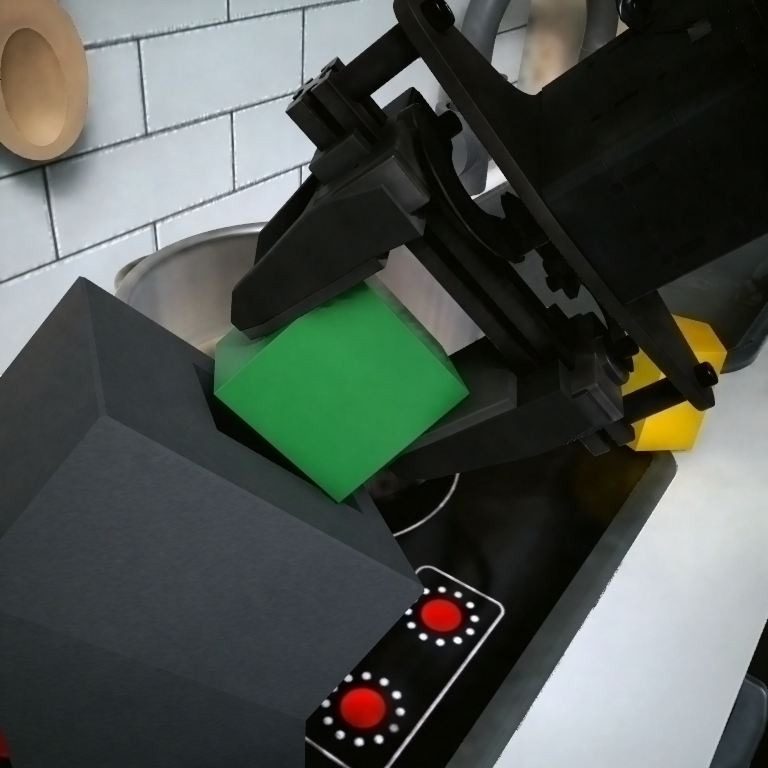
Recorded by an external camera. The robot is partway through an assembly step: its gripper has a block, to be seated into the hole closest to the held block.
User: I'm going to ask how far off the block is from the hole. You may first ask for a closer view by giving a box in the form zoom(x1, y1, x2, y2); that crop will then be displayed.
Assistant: zoom(120, 200, 530, 610)
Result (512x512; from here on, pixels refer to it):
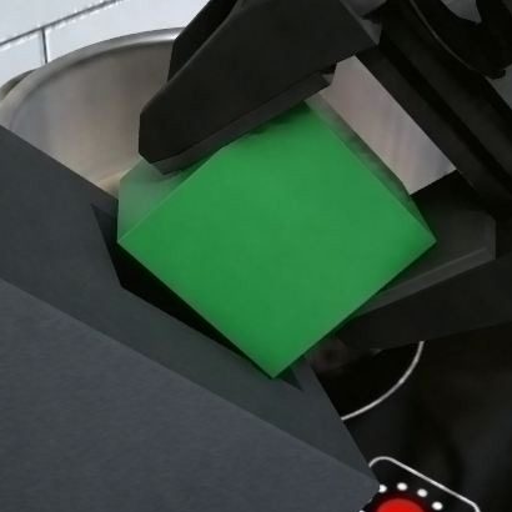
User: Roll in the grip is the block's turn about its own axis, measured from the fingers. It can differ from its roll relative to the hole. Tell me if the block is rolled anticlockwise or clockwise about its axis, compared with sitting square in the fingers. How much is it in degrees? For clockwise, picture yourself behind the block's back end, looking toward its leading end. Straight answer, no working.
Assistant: Clockwise, 2°
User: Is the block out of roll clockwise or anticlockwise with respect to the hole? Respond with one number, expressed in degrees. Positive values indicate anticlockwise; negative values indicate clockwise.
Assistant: -10
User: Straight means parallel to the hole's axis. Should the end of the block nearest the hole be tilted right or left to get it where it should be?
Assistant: right
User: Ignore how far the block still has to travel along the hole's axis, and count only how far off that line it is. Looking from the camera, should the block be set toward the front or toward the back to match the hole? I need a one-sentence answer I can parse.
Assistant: It should be set toward the back.
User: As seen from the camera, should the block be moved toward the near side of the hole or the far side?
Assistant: far
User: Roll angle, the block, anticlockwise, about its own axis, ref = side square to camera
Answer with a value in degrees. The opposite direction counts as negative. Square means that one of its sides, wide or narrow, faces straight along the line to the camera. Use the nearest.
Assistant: +22
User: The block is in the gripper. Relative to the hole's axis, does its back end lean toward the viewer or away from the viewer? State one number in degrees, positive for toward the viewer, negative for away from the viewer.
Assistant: +2
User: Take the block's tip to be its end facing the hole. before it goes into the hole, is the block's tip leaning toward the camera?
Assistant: no
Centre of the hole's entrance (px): (196, 297)
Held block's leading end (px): (194, 277)
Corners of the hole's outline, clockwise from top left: (90, 202), (255, 304), (304, 392), (121, 287)
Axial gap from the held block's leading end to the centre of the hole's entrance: 4 mm
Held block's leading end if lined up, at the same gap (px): (209, 282)
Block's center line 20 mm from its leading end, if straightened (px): (267, 192)
